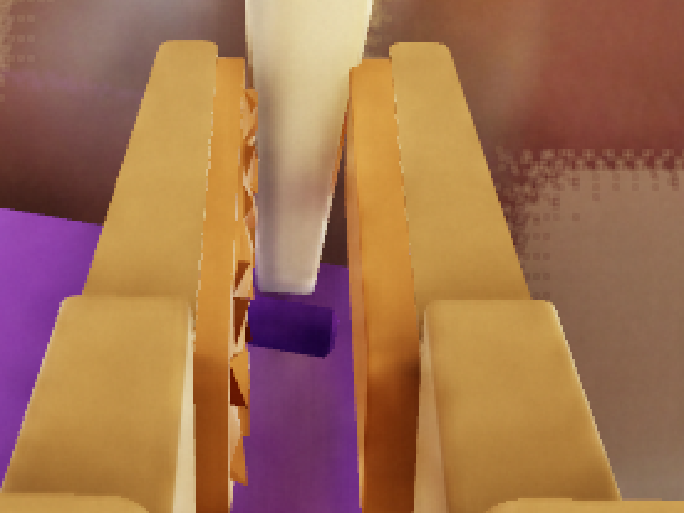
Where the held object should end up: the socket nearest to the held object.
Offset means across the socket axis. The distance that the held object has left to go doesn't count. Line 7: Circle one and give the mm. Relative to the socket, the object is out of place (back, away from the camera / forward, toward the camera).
Back, away from the camera, 2 mm
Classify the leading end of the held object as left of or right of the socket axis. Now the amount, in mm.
0 mm
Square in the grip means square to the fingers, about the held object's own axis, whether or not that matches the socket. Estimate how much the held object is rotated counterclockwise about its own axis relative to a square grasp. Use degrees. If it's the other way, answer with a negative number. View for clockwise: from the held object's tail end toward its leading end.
0
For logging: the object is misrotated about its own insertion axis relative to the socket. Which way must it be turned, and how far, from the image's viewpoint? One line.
clockwise 9 degrees
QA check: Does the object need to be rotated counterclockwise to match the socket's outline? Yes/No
No
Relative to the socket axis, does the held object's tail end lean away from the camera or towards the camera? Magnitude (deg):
away, 12°
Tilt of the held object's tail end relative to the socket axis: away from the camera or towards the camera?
away
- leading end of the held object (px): (285, 286)
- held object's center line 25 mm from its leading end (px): (307, 16)
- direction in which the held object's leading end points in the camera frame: [-0.06, 0.87, 0.48]
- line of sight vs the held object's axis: 50°
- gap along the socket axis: 3 mm
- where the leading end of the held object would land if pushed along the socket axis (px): (283, 308)
